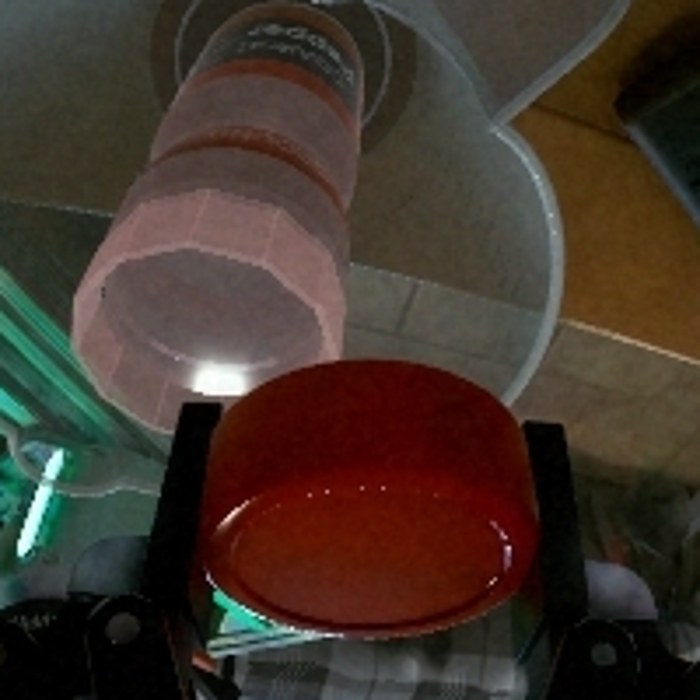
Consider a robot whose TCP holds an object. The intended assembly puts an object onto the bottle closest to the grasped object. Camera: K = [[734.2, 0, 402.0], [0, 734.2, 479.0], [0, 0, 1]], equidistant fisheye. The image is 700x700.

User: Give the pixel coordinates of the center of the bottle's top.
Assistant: [200, 355]
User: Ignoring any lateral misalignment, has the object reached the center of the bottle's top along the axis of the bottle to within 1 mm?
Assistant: no
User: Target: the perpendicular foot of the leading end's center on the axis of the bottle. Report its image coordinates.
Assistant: [185, 417]
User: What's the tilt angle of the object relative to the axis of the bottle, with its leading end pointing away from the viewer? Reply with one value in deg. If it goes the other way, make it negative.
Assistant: 1
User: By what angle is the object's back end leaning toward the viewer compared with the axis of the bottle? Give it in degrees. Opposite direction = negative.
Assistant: 1
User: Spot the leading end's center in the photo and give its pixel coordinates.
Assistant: [367, 471]
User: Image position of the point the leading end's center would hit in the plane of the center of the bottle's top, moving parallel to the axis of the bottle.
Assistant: [369, 410]
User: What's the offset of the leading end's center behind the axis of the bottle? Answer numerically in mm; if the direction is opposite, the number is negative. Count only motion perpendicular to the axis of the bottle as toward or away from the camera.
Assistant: 7.8
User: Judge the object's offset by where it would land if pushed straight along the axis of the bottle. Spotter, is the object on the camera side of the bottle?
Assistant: No
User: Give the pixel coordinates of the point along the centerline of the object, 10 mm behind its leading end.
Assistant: [367, 520]
